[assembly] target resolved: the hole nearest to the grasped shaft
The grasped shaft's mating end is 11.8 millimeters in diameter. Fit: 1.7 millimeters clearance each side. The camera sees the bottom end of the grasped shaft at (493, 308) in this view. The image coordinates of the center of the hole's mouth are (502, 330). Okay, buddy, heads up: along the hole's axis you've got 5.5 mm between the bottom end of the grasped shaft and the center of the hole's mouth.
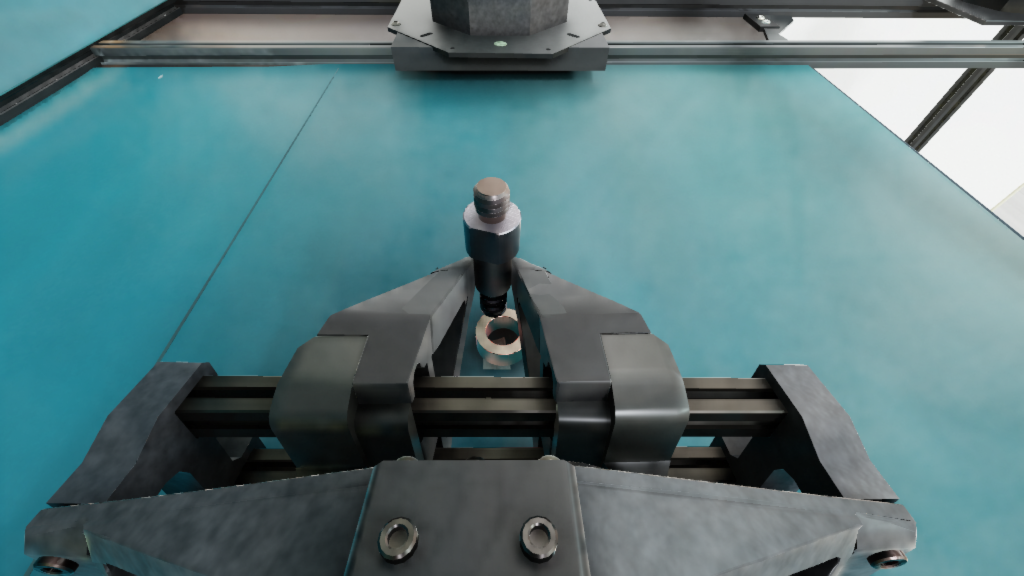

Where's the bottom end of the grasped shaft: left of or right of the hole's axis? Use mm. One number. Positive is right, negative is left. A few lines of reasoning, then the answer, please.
Lower end at (493, 308), hole at (502, 330)
Gap along the axis ≈ 5.5 mm
Pushed straight in, it lands at (494, 315)
Its miss has a component of 8.5 px left
Scale that way ≈ 2.19 px/mm
Offset = 8.5 / 2.19 = 3.9 mm
Answer: -3.9
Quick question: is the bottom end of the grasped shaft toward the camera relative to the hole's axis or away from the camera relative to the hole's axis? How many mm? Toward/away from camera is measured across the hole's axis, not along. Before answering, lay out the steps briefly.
Lower end at (493, 308), hole at (502, 330)
Gap along the axis ≈ 5.5 mm
Pushed straight in, it lands at (494, 315)
Its miss has a component of 14.7 px away from the camera
Scale that way ≈ 1.82 px/mm
Offset = 14.7 / 1.82 = 8.1 mm
Answer: 8.1 mm away
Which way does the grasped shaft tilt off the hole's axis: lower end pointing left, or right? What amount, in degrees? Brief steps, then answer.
Lower end at (493, 308)
50 mm back along its center line: (492, 226)
If it were straight, that would be at (490, 224)
The difference has a component of 2.3 px right
At about 2.85 px/mm, that's 2.3 / 2.85 = 0.8 mm
Its back end leans asin(0.8 / 50) = 1° that way, so its lower end points left
Answer: 1° left
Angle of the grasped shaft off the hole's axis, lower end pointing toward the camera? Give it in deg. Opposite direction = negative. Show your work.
Lower end at (493, 308)
50 mm back along its center line: (492, 226)
If it were straight, that would be at (490, 224)
The difference has a component of 1.3 px toward the camera
At about 1.91 px/mm, that's 1.3 / 1.91 = 0.7 mm
Its back end leans asin(0.7 / 50) = 1° that way, so its lower end points away from the camera
Answer: -1
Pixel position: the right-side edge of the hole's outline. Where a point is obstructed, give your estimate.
(520, 329)
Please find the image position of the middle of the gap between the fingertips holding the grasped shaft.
(493, 266)
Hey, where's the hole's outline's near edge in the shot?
(503, 345)
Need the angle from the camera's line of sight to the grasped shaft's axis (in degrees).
35
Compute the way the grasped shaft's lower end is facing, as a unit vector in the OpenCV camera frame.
[-0.03, 0.62, 0.78]
